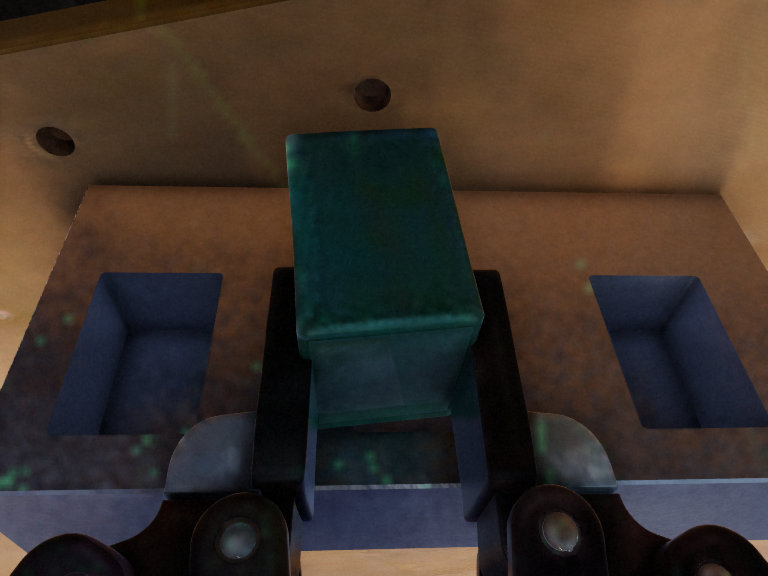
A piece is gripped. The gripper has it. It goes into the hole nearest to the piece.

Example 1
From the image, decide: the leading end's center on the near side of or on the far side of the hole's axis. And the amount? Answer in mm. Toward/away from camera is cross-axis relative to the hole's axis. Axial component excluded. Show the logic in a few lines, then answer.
Leading end at (370, 334), hole at (415, 344)
Gap along the axis ≈ 5.5 mm
Pushed straight in, it lands at (369, 349)
Its miss has a component of 10.0 px to the near side
Scale that way ≈ 3.71 px/mm
Offset = 10.0 / 3.71 = 2.7 mm
So: 2.7 mm to the near side

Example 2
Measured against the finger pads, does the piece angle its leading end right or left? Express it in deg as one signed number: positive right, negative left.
+1

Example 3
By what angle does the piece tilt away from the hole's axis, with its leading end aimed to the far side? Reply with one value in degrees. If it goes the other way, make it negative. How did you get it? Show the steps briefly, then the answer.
If it were straight, the piece would be seen about 36° from end-on
It's seen about 30° from end-on
Its rear end leans 36 - 30 = 6° to the near side, so its leading end points to the far side
So: +6

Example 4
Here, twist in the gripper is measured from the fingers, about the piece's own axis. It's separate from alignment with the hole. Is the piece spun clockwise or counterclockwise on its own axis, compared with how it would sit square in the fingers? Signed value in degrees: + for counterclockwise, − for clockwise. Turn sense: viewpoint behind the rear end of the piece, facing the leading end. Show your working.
Across its leading end, its midline runs from (305, 340) to (433, 329)
Square in the fingers, that would run from (305, 335) to (434, 334)
So it's rolled about 5° counterclockwise
So: +5

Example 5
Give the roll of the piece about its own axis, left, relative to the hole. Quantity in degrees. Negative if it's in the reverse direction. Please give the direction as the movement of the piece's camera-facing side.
-5

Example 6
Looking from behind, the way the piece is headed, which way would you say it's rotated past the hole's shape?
Counterclockwise.

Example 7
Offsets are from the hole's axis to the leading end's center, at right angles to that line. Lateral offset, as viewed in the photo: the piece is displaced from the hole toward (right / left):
Left

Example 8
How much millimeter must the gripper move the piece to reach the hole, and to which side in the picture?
10.2 mm to the right
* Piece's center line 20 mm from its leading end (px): (372, 280)
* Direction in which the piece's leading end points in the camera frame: [-0.04, 0.57, 0.82]
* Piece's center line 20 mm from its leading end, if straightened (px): (373, 272)
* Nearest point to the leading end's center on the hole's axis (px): (418, 330)
